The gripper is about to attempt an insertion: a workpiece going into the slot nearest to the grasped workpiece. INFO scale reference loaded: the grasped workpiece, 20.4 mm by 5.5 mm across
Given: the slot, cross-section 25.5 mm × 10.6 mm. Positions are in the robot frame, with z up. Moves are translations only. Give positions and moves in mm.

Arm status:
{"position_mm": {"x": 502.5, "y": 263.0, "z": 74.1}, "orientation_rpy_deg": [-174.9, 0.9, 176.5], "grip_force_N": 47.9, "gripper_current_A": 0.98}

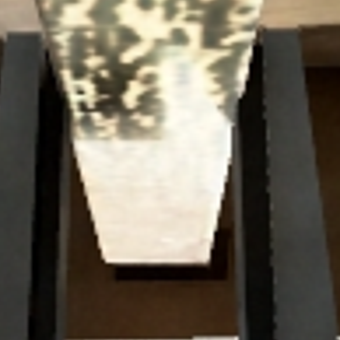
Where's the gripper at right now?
{"x": 502.5, "y": 263.0, "z": 74.1}
